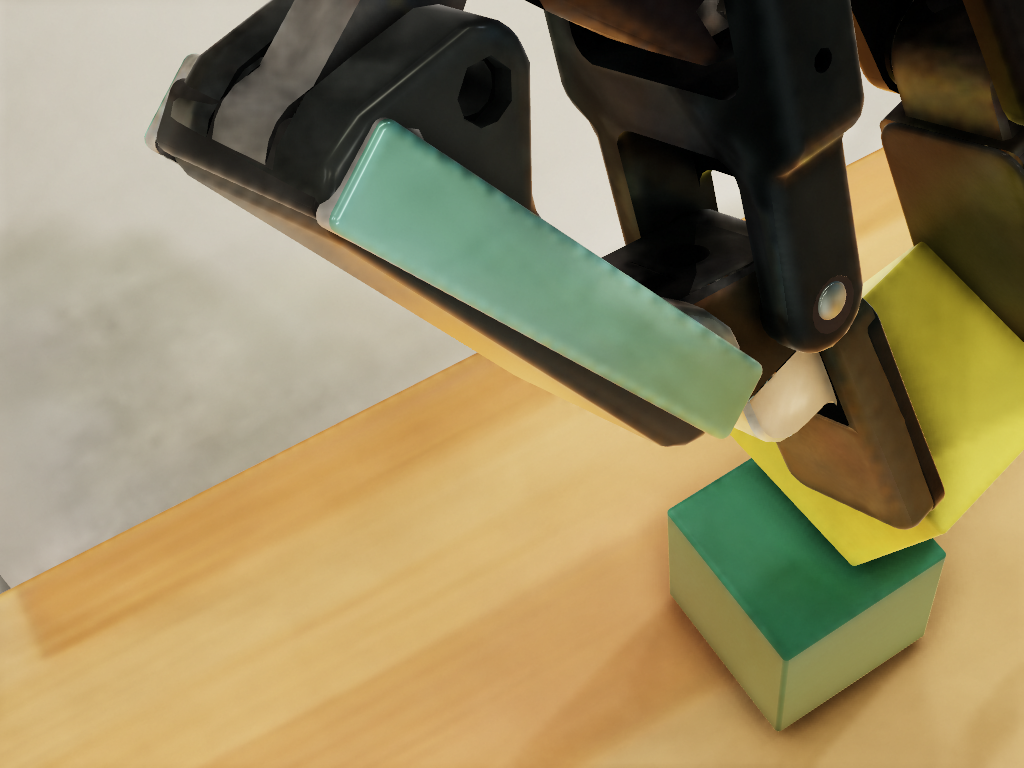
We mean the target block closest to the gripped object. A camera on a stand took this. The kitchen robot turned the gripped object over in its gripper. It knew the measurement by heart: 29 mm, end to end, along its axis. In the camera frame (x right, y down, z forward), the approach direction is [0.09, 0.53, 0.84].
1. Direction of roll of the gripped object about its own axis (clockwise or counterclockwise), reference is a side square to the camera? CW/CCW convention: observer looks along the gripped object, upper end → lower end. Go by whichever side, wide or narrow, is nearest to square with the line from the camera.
Counterclockwise
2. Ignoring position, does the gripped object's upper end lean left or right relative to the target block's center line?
Right
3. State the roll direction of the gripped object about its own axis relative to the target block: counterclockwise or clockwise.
Counterclockwise
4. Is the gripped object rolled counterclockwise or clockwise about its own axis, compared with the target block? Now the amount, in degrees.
Counterclockwise, 13°
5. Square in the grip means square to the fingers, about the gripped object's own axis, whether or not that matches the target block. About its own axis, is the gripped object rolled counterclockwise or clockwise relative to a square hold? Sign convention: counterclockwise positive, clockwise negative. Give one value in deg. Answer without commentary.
-1
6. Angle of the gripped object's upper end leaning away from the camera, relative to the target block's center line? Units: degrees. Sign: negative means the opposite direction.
-14
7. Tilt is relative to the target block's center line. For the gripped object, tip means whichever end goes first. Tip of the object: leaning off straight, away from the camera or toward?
Away
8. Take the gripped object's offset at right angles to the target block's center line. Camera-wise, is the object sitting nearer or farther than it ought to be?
farther
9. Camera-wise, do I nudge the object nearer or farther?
nearer
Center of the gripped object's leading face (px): (848, 430)
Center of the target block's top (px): (804, 531)
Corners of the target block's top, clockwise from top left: (663, 509), (822, 410), (950, 553), (785, 662)
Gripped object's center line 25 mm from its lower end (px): (923, 388)
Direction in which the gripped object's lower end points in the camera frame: [-0.21, 0.25, 0.95]
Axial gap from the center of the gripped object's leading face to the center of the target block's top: 7.5 mm
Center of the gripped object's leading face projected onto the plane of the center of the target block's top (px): (844, 455)
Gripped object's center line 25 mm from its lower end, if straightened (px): (862, 335)
